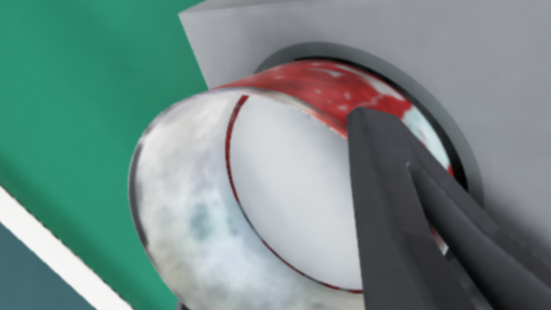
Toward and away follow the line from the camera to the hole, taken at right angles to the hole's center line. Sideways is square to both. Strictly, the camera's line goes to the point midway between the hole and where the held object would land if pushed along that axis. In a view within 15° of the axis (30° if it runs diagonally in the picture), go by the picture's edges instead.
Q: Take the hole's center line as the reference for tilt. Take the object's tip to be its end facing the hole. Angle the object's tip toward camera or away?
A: toward
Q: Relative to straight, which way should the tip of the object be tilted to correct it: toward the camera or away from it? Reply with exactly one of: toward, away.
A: toward
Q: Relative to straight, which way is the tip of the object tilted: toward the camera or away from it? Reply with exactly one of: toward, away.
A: away
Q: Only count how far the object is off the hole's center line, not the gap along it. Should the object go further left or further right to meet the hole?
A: right
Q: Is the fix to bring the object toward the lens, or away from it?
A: Away from the lens, 1.4 mm.
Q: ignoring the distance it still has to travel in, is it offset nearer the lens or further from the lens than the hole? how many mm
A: nearer the lens, 1.4 mm
